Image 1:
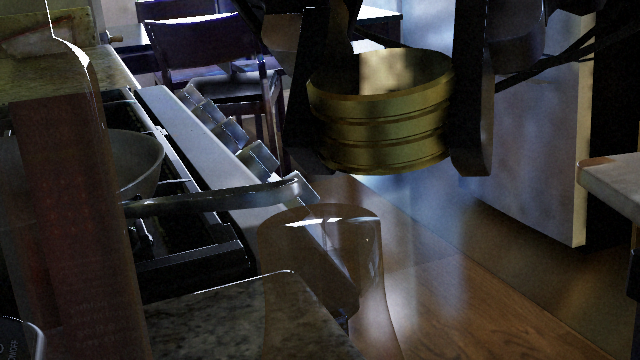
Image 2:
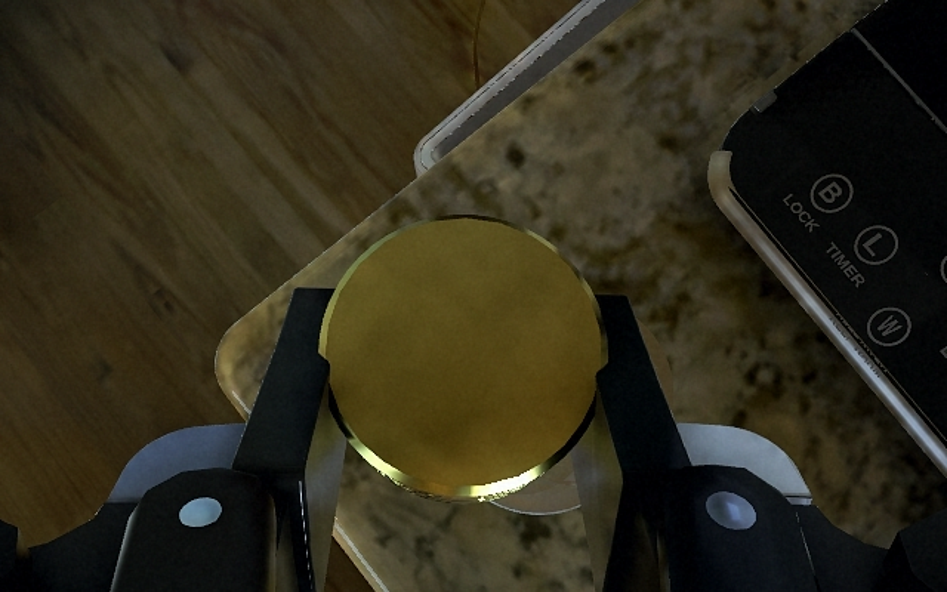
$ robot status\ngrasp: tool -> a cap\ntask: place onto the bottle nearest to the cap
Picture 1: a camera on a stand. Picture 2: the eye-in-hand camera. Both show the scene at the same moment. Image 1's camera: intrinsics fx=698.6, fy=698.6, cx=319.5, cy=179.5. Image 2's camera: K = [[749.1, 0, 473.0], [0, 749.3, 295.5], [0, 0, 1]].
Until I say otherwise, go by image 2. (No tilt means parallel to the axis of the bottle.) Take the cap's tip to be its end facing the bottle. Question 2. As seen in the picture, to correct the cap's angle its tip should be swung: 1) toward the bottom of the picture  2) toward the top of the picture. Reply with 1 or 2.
2
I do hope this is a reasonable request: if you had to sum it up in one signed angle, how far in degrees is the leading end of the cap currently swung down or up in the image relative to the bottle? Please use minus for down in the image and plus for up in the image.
-7°
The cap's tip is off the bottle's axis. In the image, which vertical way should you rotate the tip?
Up
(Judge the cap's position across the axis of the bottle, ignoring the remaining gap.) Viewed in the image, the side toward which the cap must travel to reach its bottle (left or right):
Right
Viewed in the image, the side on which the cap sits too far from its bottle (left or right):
Left
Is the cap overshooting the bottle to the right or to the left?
left
